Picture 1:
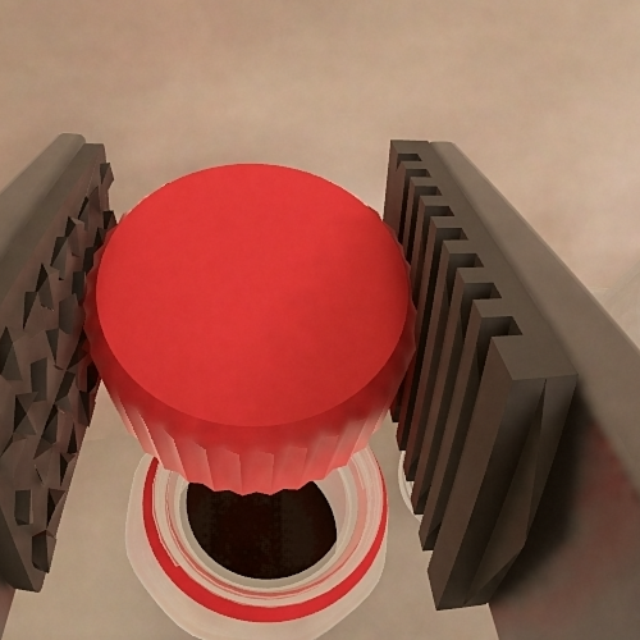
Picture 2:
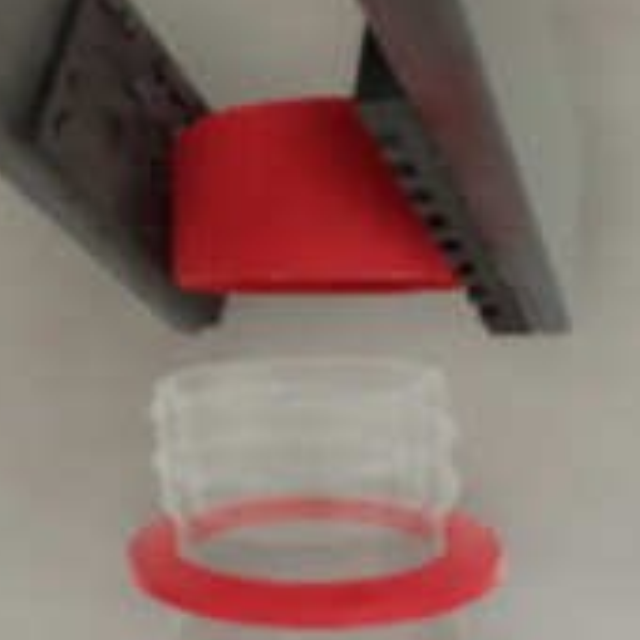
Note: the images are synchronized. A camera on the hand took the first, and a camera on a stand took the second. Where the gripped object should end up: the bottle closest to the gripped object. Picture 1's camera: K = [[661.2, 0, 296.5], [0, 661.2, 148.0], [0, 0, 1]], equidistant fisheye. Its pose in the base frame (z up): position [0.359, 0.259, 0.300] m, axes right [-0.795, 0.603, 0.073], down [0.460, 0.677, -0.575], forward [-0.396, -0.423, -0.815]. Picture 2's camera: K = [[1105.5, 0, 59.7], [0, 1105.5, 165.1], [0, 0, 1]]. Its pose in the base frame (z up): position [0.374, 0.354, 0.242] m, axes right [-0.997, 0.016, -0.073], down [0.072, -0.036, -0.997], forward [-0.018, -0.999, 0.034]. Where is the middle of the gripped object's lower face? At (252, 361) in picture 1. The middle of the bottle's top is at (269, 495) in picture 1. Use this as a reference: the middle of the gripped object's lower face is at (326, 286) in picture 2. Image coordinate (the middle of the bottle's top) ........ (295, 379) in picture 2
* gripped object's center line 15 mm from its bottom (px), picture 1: (252, 286)
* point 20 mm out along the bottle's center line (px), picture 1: (278, 474)
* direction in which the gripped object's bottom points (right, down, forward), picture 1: [-0.06, 0.70, 0.71]
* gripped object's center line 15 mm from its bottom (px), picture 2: (321, 140)
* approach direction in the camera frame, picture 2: [0.07, 1.00, -0.03]
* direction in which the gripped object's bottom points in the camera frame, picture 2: [-0.01, 0.98, -0.17]
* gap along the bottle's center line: 0.007 m
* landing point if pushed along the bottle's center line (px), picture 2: (332, 354)
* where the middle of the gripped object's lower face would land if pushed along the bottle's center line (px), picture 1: (251, 377)

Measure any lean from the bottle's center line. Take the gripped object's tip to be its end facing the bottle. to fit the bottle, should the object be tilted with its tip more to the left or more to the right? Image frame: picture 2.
right

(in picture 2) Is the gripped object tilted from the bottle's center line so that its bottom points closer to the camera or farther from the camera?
closer

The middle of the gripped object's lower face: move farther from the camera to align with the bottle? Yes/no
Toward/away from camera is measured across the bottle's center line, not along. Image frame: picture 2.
no

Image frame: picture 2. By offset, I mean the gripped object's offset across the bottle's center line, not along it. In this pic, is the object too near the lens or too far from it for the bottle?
Too far

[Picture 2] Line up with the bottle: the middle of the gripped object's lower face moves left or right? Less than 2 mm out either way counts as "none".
left
